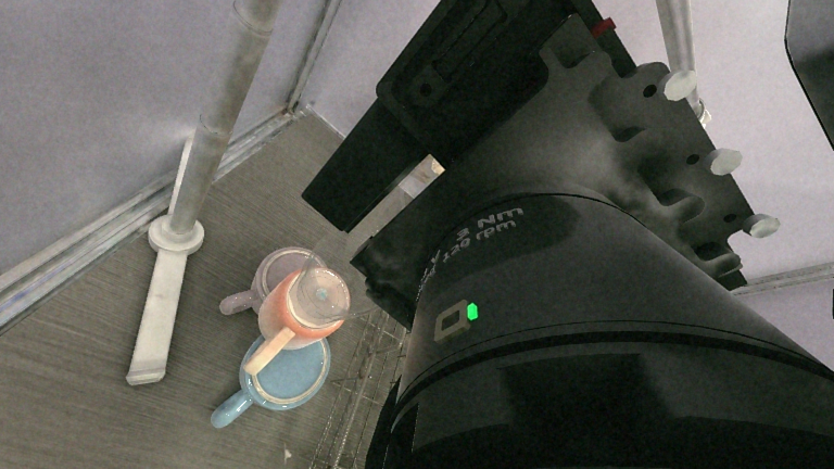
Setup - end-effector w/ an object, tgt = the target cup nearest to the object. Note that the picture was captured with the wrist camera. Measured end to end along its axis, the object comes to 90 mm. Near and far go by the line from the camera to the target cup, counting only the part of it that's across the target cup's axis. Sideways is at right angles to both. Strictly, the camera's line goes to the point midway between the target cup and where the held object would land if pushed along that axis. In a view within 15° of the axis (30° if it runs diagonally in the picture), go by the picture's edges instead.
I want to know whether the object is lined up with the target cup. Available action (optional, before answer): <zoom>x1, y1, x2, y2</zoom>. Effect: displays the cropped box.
<zoom>280, 190, 430, 340</zoom>
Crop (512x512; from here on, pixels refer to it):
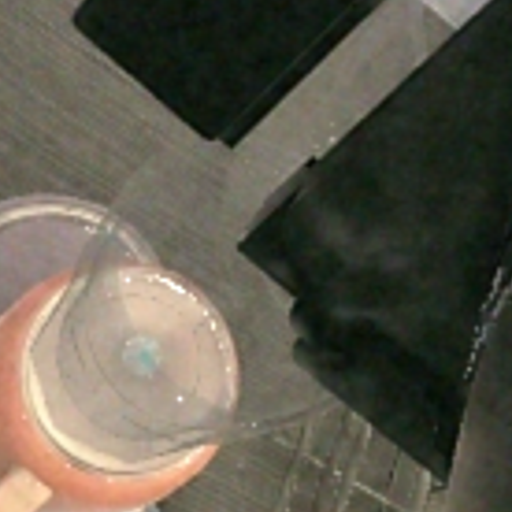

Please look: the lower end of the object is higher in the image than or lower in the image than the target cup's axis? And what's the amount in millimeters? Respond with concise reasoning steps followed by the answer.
Leading end at [337, 252], target cup at [260, 271]
Gap along the axis ≈ 32.1 mm
Pushed straight in, it lands at [275, 294]
Its miss has a component of 27.7 px down in the image
Scale that way ≈ 3.7 px/mm
Offset = 27.7 / 3.7 = 7.5 mm
Final answer: Lower, 7.5 mm

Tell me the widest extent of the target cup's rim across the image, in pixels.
285 px

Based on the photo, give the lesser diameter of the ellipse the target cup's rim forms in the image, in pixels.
245 px

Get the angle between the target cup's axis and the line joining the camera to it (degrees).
34°

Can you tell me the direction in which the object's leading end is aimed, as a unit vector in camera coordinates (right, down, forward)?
[-0.62, 0.39, 0.68]

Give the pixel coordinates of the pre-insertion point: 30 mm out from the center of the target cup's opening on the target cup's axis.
[316, 230]
